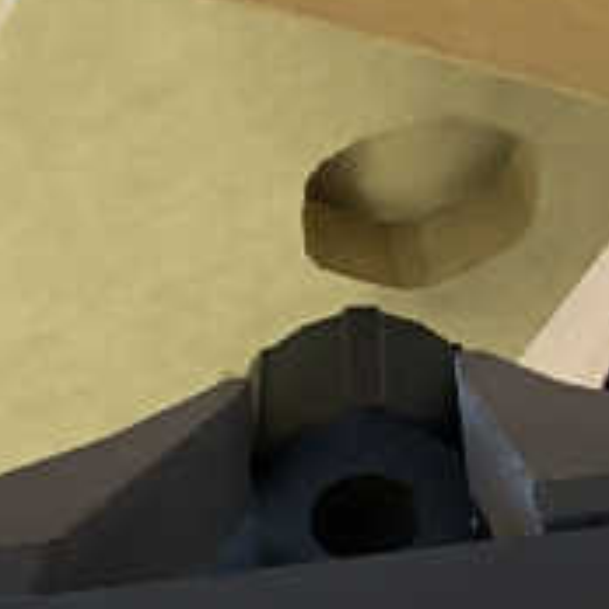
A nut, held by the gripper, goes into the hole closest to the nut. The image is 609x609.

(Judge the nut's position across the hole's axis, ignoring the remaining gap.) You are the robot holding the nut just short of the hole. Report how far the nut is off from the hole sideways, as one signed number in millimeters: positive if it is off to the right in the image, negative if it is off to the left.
-10 mm

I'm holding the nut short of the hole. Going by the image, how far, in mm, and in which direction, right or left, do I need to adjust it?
10 mm, right

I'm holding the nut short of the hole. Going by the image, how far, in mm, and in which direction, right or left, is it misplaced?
10 mm, left

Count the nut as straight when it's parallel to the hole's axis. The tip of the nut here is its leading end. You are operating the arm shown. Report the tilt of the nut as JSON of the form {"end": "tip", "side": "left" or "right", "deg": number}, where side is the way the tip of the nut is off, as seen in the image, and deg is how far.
{"end": "tip", "side": "right", "deg": 5}

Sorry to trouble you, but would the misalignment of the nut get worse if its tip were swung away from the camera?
Yes

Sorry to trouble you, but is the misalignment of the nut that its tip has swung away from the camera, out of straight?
Yes

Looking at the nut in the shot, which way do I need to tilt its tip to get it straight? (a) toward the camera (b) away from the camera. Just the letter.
a
